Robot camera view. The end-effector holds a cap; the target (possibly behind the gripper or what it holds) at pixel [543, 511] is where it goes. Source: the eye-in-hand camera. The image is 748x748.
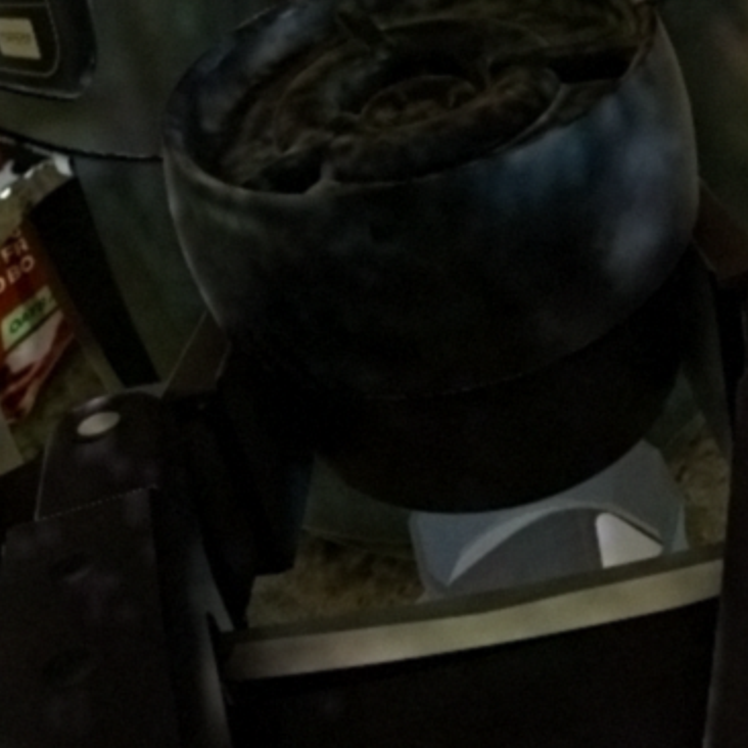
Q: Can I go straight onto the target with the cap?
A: No. Swing the cap's rear end 3 deg away from the camera, pivoting on its bottom. Move the cap 2.9 mm right and 4.9 mm away from the camera. Then guide it straight on.
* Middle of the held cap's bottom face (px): [486, 361]
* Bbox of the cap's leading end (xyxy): [302, 240, 682, 520]
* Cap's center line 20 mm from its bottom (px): [452, 230]
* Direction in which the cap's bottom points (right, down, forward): [0.16, 0.78, 0.61]
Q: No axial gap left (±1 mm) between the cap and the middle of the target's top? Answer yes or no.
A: No
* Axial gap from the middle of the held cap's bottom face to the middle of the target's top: 35.1 mm
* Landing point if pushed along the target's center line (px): [530, 540]
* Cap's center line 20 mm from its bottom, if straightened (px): [454, 224]
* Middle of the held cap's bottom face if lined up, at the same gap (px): [504, 331]
